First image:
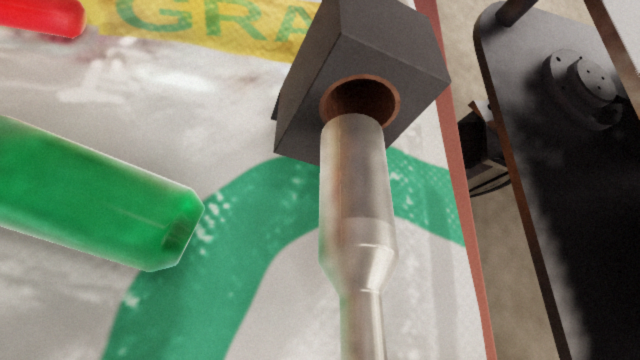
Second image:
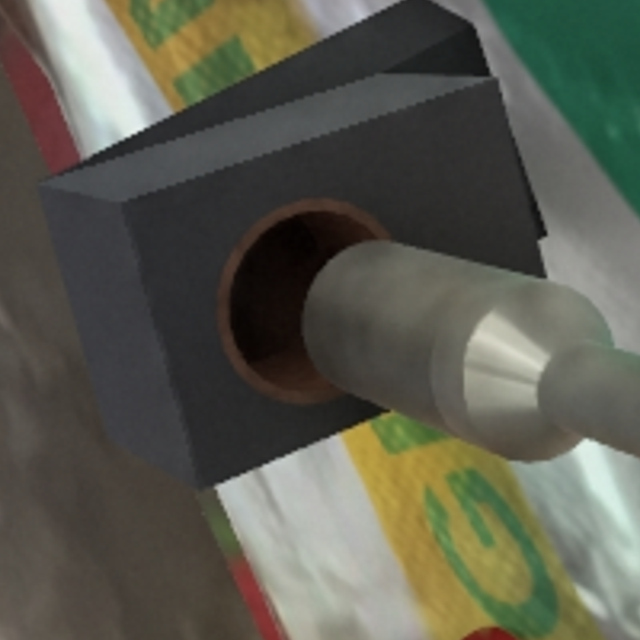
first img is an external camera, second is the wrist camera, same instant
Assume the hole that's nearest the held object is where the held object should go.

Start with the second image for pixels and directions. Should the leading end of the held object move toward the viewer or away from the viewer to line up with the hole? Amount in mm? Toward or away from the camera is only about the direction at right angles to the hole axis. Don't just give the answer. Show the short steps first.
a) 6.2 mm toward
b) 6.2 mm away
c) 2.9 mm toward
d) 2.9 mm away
The second image: leading end at (372, 316), hole at (314, 301)
The first image: leading end at (351, 135), hole at (359, 108)
Let g be the gap along the axis, d the offset away from the second image's camera, and s the offset downward in the second image
s ≈ -0.1 mm
In the second image it looks 6.4 mm out along the axis: 0.42 g + 0.91 d = 6.4
In the first image it looks 6.9 mm out along the axis: 0.68 g + 0.26 d - 0.69 s = 6.9
Solving: g = 8.9 mm, d = 2.9 mm
Answer: c

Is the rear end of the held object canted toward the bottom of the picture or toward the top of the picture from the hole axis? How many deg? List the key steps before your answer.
Leading end at (372, 316)
30 mm back along its center line: (504, 363)
If it were straight, that would be at (507, 355)
The difference has a component of 8.5 px toward the bottom of the picture
At about 10.7 px/mm, that's 8.5 / 10.7 = 0.8 mm
Its rear end leans asin(0.8 / 30) = 2° that way, so its leading end points toward the top of the picture
Answer: Down, 2 degrees
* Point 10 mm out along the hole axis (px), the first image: (361, 134)
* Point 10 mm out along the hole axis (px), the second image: (352, 312)
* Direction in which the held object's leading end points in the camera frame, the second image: [-0.51, -0.02, 0.86]
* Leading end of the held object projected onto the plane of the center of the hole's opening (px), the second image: (338, 306)
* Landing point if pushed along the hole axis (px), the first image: (349, 112)

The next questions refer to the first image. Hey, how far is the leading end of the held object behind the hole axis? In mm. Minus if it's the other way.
1.2

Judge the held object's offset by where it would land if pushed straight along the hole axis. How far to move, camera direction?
1.2 mm toward the camera.

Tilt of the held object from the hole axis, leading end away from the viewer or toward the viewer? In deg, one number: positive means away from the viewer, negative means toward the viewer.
1
